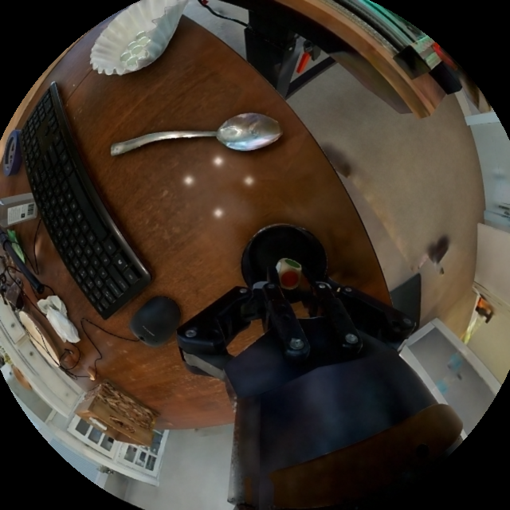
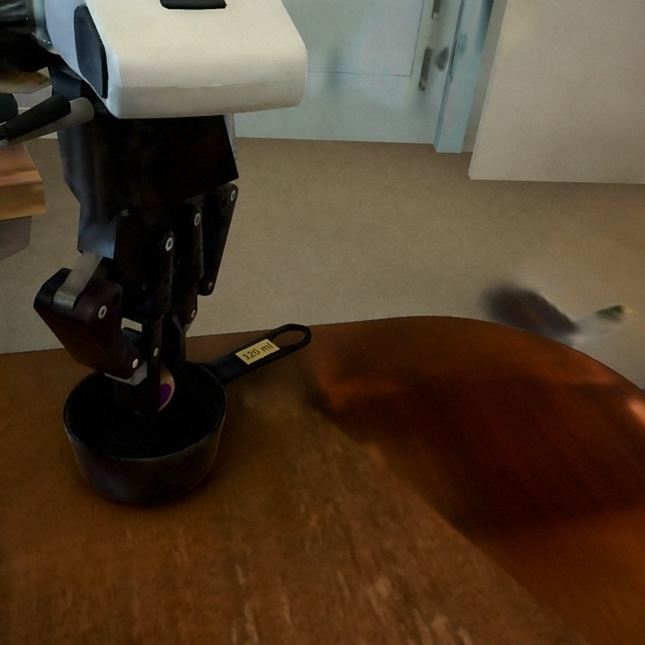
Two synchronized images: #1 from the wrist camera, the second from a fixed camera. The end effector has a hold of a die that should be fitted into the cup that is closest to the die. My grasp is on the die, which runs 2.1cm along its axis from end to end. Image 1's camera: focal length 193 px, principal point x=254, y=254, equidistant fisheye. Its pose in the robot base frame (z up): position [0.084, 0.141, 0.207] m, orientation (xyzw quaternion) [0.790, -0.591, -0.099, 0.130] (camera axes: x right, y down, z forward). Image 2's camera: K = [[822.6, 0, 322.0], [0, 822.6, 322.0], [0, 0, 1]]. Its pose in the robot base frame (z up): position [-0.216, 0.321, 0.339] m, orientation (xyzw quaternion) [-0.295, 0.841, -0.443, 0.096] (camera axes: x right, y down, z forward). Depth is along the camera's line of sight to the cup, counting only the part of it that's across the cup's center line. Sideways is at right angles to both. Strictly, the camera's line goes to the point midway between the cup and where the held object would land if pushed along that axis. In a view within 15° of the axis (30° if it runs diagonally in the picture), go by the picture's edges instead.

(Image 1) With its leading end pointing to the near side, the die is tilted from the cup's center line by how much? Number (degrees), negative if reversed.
+1
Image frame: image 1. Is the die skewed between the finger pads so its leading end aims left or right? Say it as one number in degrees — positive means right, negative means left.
+1
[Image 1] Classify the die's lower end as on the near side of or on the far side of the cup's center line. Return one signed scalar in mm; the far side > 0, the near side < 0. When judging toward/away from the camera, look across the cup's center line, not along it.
0
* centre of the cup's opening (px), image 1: x=285, y=267
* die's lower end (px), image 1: x=286, y=268
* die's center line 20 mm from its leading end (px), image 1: x=289, y=278
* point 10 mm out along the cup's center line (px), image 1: x=287, y=271
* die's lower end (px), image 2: x=146, y=401
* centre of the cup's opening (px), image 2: x=145, y=403
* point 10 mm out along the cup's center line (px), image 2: x=145, y=389
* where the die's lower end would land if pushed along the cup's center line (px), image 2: x=146, y=403
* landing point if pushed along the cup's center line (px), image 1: x=285, y=267
